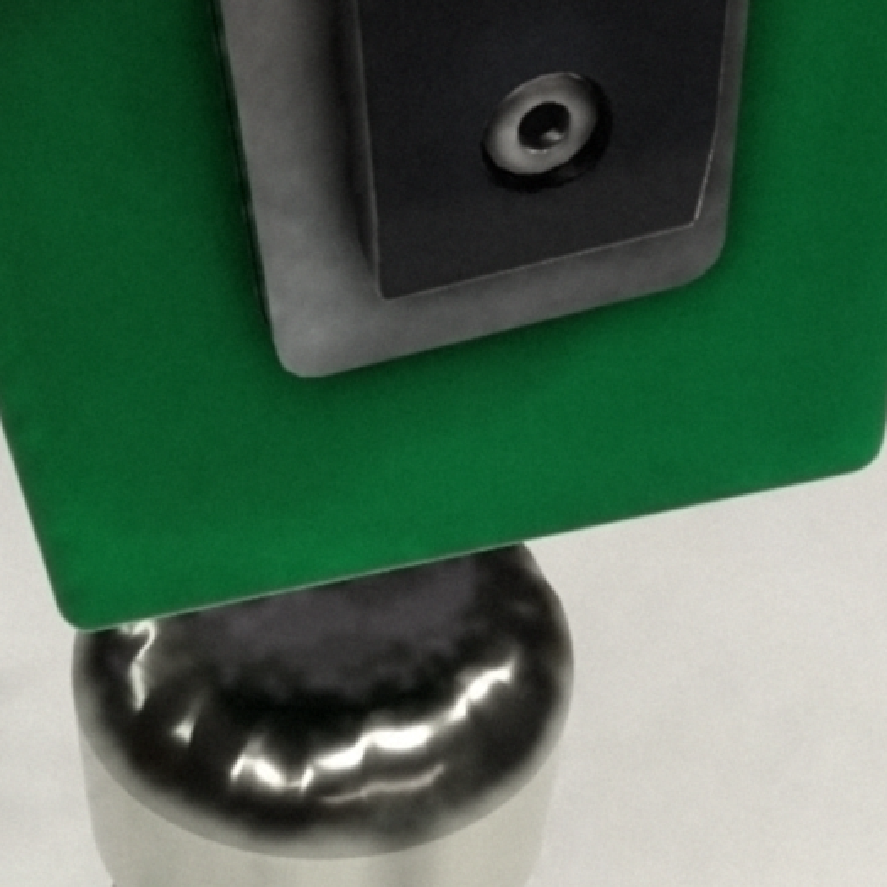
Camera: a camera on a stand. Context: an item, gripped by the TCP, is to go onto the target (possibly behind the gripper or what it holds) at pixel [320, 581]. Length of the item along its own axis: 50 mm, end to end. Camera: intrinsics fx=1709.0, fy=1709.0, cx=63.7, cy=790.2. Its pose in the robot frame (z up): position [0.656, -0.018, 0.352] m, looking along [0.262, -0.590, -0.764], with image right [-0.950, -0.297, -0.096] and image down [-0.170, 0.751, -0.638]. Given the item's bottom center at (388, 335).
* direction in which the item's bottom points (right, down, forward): [0.22, 0.63, 0.74]
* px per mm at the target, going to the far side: 8.4
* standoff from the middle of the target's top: 25 mm
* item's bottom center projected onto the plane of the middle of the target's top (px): (373, 594)
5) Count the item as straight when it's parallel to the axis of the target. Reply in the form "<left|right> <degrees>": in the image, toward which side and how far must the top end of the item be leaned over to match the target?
right 7
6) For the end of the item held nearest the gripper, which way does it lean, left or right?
left
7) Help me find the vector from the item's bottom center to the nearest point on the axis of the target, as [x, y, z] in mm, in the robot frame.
[4.5, -0.6, 0.0]
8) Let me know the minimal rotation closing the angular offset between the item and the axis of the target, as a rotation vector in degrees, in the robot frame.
[2, -7, 0]
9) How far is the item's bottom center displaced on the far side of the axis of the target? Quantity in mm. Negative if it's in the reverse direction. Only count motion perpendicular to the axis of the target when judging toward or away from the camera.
-1
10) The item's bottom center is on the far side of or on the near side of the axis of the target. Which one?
near side
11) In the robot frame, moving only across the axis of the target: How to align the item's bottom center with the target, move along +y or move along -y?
-y
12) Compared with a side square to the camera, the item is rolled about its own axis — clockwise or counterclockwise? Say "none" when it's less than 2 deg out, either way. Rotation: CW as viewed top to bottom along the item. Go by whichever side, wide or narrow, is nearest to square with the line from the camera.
counterclockwise
